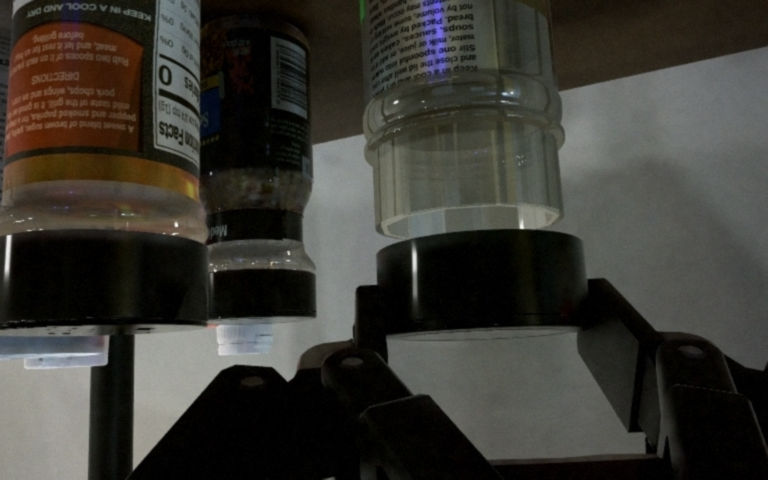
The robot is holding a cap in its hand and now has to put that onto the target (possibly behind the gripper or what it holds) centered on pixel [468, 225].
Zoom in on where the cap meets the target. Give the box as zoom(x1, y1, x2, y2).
zoom(330, 90, 680, 440)
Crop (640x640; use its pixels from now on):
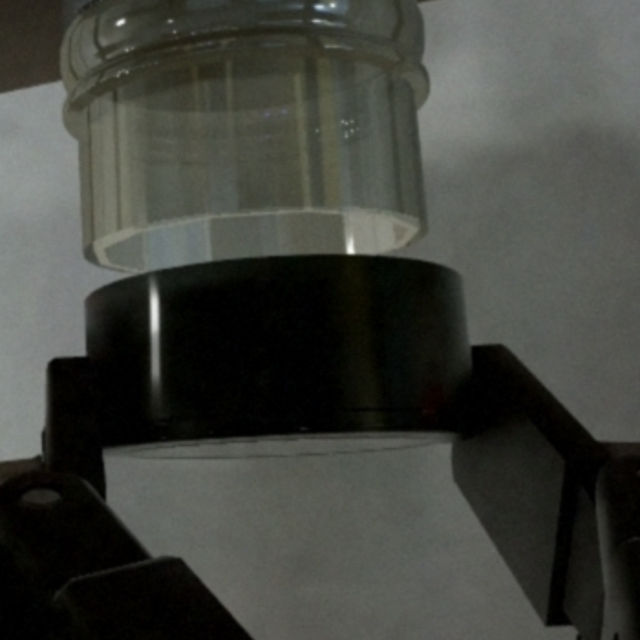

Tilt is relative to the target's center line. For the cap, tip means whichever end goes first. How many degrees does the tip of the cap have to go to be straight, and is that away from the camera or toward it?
2°, toward the camera

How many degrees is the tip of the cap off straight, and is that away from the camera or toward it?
2°, away from the camera

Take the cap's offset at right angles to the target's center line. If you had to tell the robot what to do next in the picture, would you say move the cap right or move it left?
I'd say move it left.

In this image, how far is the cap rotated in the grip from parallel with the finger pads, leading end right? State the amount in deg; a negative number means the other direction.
0
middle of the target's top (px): (252, 247)
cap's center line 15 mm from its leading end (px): (276, 397)
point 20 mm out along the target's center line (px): (262, 381)
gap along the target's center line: 7.7 mm
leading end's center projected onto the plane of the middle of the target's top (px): (265, 243)
